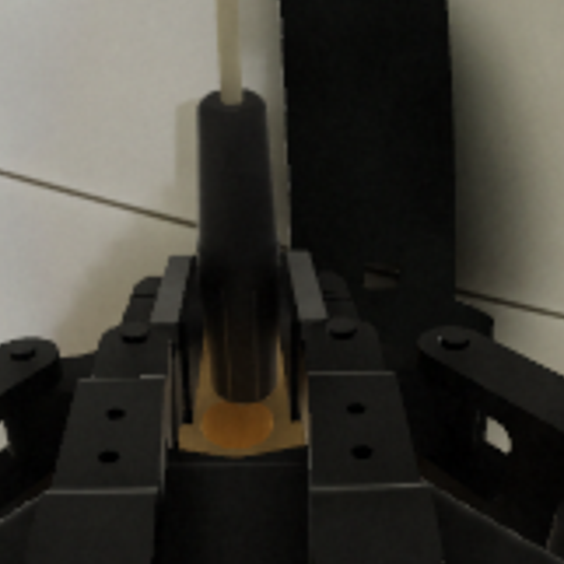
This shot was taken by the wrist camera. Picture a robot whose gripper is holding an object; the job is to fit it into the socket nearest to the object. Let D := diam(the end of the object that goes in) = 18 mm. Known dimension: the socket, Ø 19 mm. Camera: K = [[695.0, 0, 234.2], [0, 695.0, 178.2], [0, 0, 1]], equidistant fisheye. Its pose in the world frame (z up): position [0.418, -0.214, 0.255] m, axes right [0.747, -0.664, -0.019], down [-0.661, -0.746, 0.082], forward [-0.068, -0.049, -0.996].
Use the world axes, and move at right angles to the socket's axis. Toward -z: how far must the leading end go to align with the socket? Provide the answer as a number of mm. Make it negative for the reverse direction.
-5.9
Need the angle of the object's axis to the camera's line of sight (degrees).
39°
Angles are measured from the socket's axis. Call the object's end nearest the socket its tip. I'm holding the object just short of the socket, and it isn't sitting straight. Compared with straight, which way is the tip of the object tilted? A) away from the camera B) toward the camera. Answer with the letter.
A
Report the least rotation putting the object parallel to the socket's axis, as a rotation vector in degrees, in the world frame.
[-6, 5, 0]
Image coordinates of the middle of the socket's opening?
(237, 422)
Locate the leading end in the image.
(244, 384)
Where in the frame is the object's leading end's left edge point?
(212, 385)
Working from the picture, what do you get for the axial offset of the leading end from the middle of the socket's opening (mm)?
7.9 mm
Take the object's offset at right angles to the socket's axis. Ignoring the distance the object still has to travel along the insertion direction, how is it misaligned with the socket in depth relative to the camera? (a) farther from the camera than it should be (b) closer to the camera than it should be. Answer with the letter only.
a
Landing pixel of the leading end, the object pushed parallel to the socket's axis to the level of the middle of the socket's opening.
(245, 405)
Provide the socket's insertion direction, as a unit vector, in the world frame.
[-0.59, -0.72, -0.36]
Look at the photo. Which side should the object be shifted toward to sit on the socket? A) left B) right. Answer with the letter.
A
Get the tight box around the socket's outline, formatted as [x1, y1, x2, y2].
[201, 397, 272, 449]
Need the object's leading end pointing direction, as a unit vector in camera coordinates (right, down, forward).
[0.04, 0.83, 0.55]
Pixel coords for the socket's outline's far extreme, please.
(236, 397)
